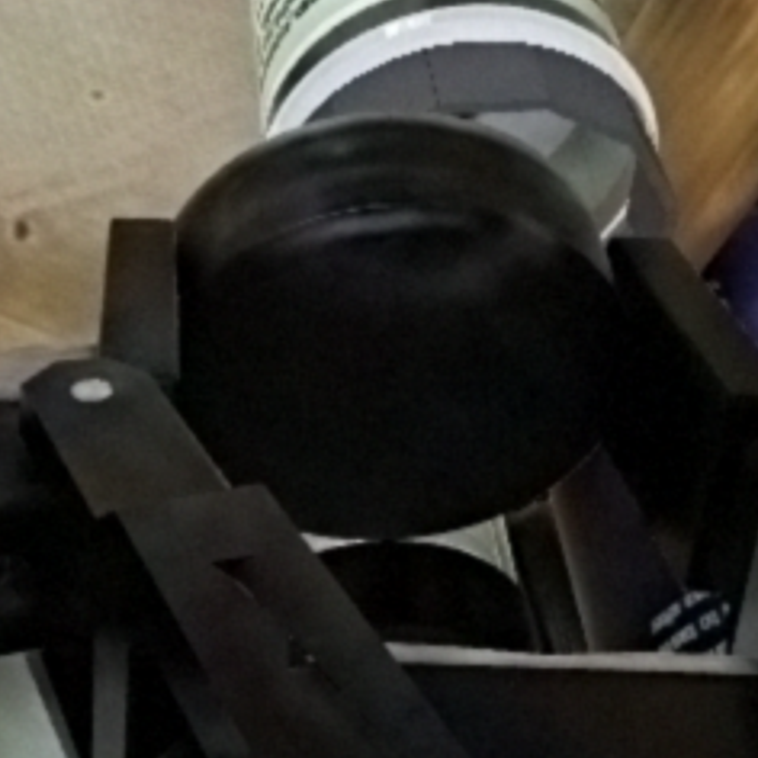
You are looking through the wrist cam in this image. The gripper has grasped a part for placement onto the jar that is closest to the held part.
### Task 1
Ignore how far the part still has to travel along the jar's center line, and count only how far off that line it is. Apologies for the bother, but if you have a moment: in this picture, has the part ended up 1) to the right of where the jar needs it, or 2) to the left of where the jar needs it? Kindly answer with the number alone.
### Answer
2
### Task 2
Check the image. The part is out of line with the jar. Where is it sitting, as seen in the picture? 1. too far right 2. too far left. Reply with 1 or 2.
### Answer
2
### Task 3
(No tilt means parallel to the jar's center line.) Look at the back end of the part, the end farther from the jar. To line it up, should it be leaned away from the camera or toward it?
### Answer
Away
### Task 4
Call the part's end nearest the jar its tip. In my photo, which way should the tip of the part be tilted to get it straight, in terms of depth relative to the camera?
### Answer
Toward the camera
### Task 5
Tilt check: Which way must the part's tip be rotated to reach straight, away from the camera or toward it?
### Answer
The tip must be rotated 2° toward the camera.
